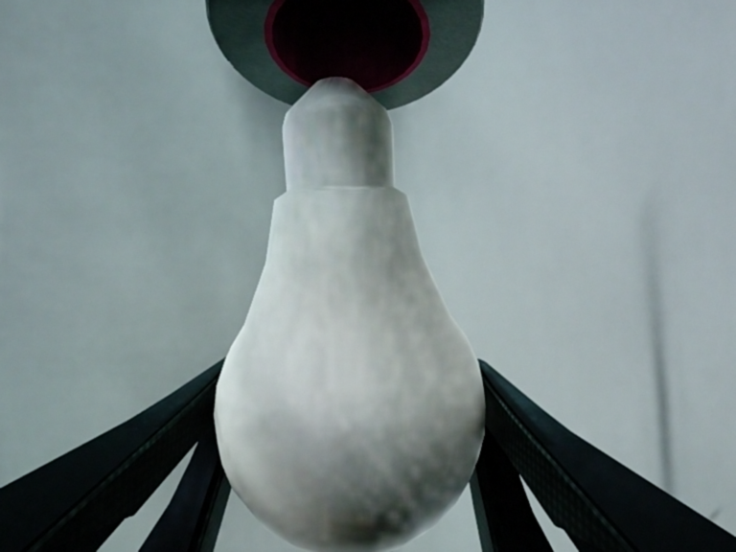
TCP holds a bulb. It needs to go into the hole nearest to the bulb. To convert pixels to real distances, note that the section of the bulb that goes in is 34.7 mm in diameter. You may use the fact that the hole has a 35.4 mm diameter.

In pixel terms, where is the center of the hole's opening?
(348, 46)
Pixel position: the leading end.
(335, 86)
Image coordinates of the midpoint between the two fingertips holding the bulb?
(354, 375)
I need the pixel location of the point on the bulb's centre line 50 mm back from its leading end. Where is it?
(347, 297)
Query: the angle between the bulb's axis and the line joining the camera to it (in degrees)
68°
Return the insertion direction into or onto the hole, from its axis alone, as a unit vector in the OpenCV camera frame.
[-0.03, -1.00, 0.08]
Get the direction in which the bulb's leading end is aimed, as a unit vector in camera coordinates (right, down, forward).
[-0.05, -0.99, -0.12]
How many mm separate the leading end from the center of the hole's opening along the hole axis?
11 mm
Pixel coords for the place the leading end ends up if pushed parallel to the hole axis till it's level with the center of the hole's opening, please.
(334, 40)
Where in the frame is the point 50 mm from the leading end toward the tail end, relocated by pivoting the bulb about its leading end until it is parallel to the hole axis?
(341, 300)
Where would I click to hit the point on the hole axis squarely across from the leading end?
(349, 91)
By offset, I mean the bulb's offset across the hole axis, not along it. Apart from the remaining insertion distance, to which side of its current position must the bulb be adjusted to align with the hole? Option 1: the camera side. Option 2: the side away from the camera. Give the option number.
2
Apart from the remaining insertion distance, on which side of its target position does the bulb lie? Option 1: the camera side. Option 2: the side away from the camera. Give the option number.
1
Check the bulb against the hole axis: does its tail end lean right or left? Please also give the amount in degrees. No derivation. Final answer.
right, 1°
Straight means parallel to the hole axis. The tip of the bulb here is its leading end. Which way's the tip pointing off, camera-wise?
Toward the camera.
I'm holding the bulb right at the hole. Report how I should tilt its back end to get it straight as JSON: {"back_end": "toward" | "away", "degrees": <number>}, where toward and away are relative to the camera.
{"back_end": "toward", "degrees": 11}
